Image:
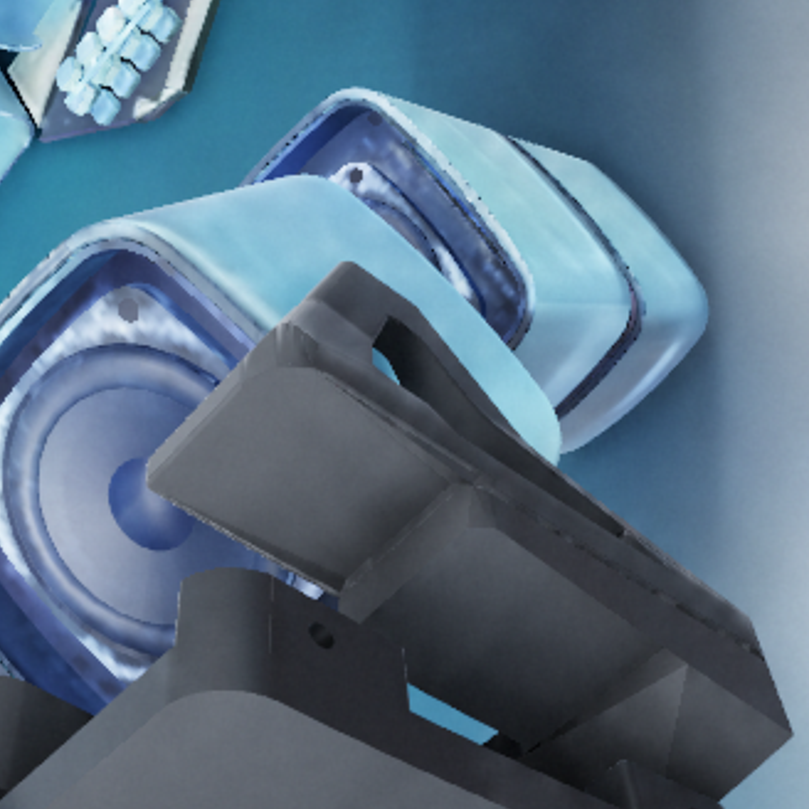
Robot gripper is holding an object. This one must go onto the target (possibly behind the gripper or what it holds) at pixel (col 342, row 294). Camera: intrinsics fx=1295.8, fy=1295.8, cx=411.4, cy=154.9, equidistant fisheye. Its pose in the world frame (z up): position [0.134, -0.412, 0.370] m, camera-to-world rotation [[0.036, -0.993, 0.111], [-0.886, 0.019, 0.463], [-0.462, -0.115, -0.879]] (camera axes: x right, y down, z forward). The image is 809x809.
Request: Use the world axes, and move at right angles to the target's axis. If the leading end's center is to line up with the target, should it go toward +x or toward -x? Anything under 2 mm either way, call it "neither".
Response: +x
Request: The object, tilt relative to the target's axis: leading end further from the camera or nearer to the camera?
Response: Further
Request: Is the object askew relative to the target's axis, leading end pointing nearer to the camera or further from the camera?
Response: Further
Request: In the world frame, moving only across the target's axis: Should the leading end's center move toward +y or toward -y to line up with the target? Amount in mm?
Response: +y, 21.5 mm
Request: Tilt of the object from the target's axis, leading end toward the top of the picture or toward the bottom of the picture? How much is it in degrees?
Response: Up, 12 degrees
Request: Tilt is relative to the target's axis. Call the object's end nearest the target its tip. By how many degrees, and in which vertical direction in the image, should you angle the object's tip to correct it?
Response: 12° down
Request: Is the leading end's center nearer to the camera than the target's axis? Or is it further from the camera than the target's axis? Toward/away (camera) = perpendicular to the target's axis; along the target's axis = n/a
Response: Nearer
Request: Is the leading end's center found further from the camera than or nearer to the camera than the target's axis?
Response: Nearer
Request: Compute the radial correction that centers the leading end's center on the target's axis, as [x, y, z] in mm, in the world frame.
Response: [23.5, 21.5, 0.0]
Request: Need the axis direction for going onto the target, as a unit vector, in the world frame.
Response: [0.00, 0.00, -1.00]
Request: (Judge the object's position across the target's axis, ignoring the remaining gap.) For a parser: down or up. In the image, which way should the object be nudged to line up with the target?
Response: up
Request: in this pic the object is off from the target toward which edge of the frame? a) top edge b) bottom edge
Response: b
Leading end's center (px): (315, 423)
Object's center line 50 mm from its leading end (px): (184, 515)
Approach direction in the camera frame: [0.46, 0.12, 0.88]
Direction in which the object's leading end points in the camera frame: [0.31, -0.08, 0.95]
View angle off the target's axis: 31 degrees
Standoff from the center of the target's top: 44.2 mm
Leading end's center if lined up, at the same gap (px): (222, 288)
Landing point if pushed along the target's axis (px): (427, 409)
